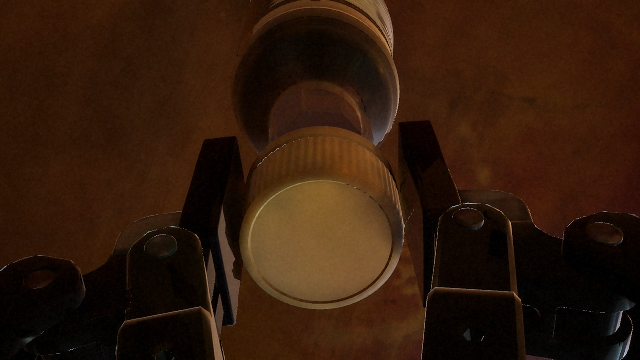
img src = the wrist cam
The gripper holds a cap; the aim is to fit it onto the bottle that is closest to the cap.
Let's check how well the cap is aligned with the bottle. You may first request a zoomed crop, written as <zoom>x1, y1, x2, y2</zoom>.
<zoom>150, 40, 390, 280</zoom>
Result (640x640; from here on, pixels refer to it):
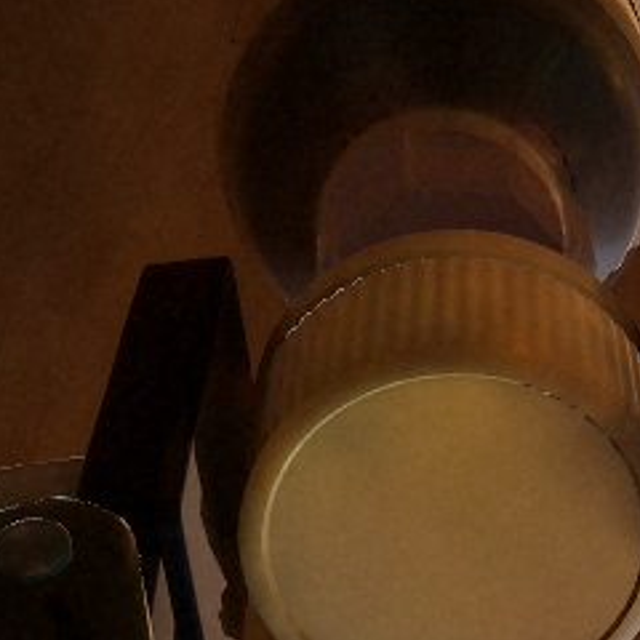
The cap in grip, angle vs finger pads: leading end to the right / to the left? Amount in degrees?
0.2° right
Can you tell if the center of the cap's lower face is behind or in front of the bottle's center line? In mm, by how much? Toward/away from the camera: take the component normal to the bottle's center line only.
0 mm
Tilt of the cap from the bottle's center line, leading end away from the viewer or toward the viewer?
toward
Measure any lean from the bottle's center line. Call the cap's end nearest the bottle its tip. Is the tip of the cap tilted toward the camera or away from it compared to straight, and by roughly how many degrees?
Toward the camera, 5.8°
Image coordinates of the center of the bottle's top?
(453, 310)
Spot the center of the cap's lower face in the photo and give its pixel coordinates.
(455, 417)
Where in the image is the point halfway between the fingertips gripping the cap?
(450, 341)
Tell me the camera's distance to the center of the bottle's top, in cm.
17.6 cm
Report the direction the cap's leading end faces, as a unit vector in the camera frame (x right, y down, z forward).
[-0.01, -0.47, 0.88]
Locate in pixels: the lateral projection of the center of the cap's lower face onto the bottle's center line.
(456, 417)
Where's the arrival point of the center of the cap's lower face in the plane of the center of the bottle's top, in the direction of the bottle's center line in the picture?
(452, 310)
